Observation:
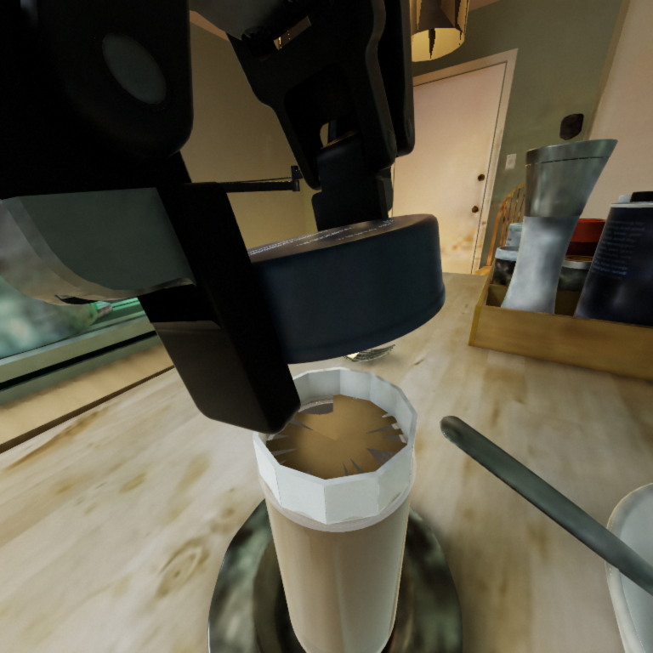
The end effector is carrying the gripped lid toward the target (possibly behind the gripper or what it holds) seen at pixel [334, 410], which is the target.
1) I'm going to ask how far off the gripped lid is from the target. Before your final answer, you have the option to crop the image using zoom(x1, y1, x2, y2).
zoom(150, 120, 540, 510)
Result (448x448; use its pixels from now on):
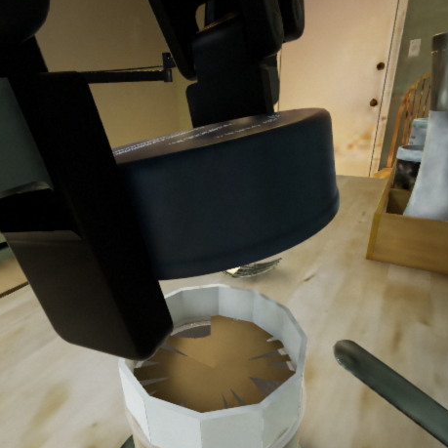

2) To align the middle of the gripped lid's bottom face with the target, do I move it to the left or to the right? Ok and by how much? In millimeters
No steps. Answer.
0 mm

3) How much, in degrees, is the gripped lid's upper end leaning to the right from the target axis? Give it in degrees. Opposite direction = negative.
-9

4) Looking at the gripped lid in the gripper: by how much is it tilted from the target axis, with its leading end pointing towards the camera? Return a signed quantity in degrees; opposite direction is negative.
2

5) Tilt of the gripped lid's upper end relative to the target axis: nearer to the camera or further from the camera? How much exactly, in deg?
2° further

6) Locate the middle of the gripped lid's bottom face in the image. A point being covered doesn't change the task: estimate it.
(204, 215)

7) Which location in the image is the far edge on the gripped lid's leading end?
(204, 186)

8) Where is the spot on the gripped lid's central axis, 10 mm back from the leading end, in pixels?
(194, 168)

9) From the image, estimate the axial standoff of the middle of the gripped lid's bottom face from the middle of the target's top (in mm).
31

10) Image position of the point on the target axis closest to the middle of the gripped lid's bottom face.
(206, 215)

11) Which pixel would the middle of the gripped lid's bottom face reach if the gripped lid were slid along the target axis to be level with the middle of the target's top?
(210, 333)

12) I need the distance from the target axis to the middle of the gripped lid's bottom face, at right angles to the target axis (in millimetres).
0
